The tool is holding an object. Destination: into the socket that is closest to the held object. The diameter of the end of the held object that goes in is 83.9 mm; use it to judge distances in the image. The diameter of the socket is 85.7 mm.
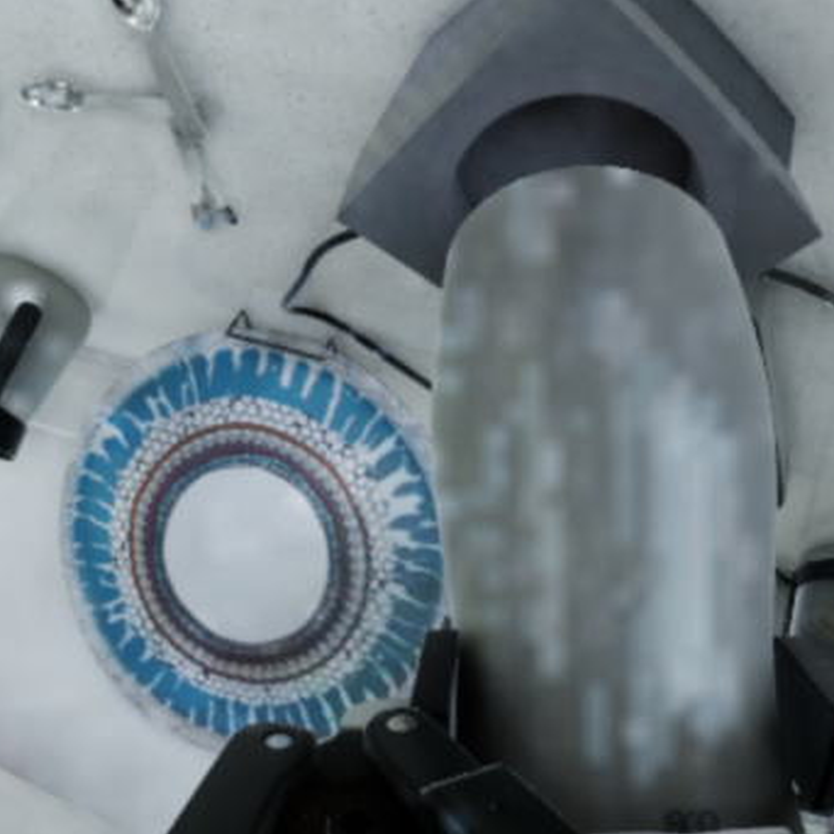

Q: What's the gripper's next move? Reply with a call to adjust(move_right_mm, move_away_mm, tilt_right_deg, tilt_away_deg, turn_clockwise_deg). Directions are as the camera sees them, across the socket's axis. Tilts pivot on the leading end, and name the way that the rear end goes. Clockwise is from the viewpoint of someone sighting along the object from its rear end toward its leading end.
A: adjust(-0.4, 6.1, 0, -11, 0)
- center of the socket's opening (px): (579, 209)
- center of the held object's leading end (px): (587, 267)
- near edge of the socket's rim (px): (563, 94)
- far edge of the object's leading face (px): (595, 348)
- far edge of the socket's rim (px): (590, 306)
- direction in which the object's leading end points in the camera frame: [0.03, -0.94, 0.33]
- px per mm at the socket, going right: 3.0
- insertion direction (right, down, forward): [0.07, -0.86, 0.50]
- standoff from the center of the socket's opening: 4.38 cm
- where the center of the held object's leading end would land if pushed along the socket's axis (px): (578, 193)
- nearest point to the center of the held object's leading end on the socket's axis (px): (587, 284)
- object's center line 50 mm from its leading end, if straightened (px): (599, 385)
